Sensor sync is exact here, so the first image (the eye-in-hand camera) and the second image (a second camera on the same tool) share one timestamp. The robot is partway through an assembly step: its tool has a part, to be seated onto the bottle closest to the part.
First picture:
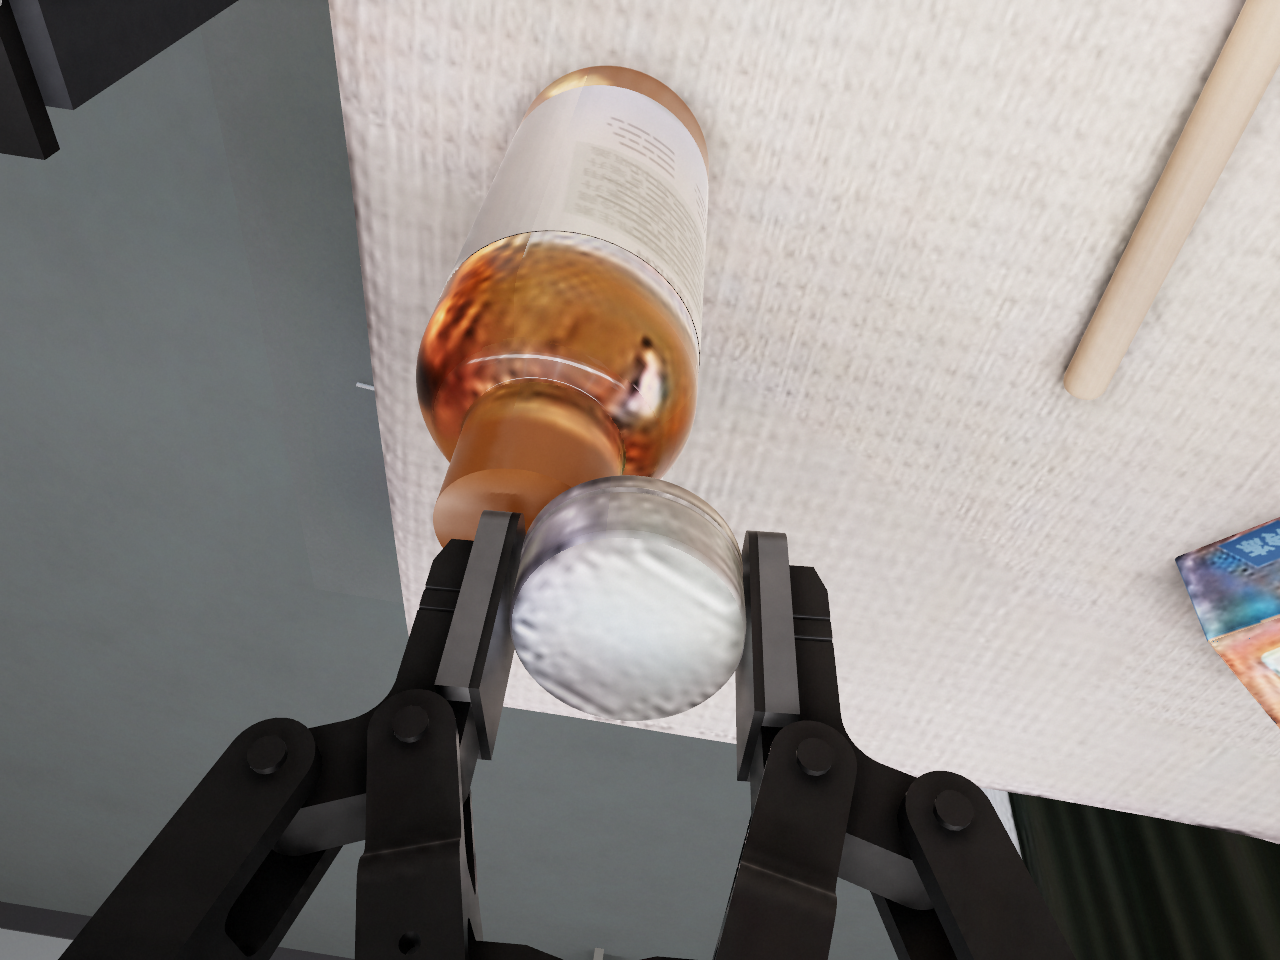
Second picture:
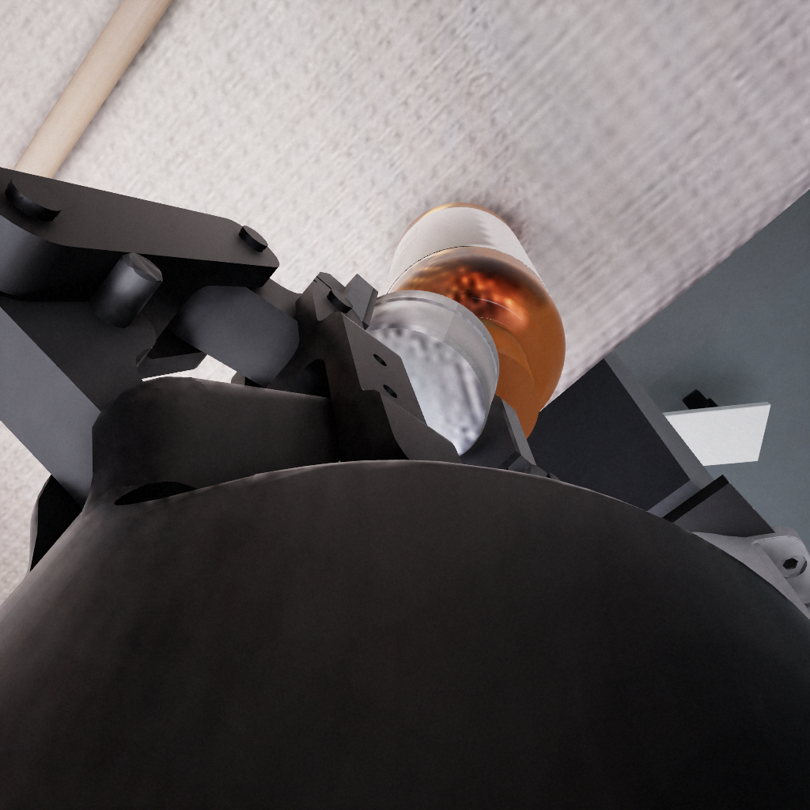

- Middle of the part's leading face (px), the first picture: (631, 571)
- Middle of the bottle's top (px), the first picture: (521, 535)
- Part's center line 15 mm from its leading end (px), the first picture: (625, 622)
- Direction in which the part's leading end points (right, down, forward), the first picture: [0.06, -0.49, 0.87]
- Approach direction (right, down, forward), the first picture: [0.11, -0.68, 0.73]
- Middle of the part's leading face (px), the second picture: (418, 364)
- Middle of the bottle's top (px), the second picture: (475, 408)
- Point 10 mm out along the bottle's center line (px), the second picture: (478, 425)
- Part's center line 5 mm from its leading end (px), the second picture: (414, 374)
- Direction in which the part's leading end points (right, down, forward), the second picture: [0.19, -0.54, 0.82]
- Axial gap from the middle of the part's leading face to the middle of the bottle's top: 0.5 cm
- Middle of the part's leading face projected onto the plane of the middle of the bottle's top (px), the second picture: (418, 357)
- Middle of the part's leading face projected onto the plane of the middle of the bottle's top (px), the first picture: (634, 550)
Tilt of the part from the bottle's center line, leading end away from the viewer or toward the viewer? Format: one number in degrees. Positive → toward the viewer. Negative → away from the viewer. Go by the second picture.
+7
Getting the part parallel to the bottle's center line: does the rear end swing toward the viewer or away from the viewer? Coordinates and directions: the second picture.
Toward
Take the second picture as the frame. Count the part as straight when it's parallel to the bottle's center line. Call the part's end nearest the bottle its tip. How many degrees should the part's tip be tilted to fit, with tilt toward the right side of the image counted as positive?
-12°
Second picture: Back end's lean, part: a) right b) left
b
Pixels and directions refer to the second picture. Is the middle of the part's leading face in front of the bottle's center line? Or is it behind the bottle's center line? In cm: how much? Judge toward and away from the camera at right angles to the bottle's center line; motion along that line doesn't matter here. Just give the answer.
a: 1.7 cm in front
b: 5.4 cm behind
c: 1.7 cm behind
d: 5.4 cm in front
a
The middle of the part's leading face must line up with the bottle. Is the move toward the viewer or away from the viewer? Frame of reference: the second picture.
Away
